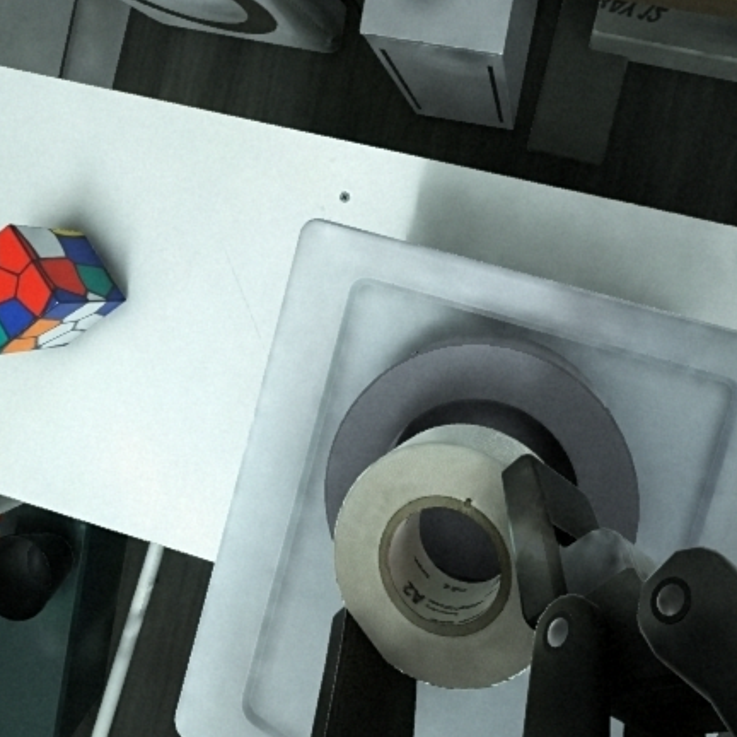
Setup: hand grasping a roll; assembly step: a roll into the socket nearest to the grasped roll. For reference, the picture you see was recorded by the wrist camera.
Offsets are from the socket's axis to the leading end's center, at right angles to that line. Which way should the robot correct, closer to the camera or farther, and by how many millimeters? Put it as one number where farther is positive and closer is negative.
-0.9 mm

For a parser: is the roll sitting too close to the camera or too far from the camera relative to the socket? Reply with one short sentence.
It is too far from the camera.
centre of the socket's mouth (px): [476, 500]
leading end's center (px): [467, 531]
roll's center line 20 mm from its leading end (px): [442, 566]
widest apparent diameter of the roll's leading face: 223 px
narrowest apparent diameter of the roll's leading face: 198 px
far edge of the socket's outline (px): [447, 595]
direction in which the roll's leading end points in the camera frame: [0.27, 0.00, 0.96]
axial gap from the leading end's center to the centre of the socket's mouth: 18.9 mm
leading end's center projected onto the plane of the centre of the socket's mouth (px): [475, 503]
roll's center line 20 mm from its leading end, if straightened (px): [455, 569]
